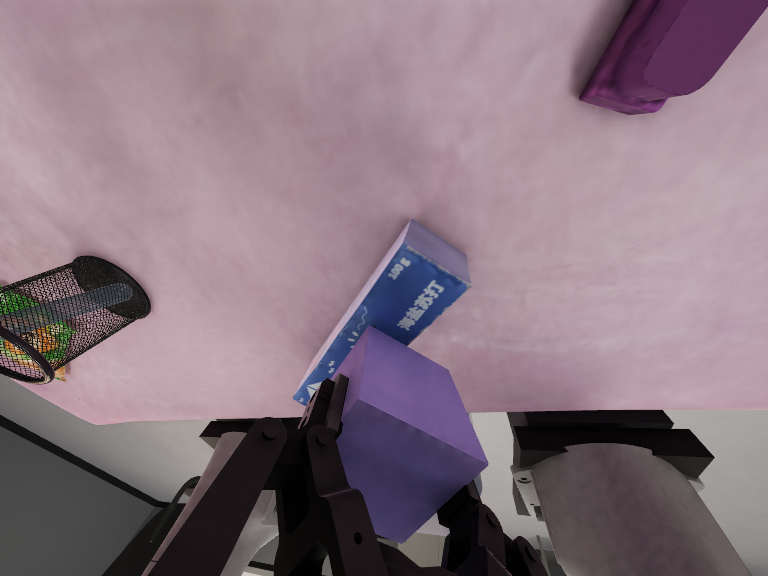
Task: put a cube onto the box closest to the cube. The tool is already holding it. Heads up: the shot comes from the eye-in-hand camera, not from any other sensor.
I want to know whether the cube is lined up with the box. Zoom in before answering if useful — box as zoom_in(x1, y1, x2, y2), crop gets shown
zoom_in(230, 70, 690, 530)
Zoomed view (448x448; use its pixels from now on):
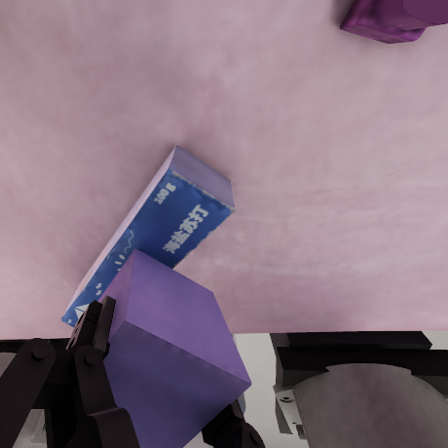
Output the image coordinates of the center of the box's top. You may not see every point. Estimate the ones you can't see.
(123, 281)
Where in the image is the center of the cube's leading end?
(149, 303)
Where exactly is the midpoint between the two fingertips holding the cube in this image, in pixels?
(155, 336)
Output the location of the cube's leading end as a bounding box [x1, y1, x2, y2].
[87, 246, 212, 351]
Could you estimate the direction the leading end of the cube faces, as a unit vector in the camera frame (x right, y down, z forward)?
[-0.01, -0.30, 0.95]
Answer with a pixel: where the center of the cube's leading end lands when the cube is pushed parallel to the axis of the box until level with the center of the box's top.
(152, 286)
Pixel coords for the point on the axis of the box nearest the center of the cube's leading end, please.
(118, 297)
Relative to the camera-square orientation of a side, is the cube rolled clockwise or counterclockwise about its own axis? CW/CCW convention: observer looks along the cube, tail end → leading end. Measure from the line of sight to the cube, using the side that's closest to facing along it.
clockwise
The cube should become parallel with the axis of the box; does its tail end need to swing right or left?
left
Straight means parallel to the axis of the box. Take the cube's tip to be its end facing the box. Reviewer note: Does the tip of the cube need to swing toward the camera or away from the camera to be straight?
The tip needs to swing 17° toward the camera.
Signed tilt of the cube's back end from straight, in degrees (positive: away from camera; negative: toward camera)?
-17°
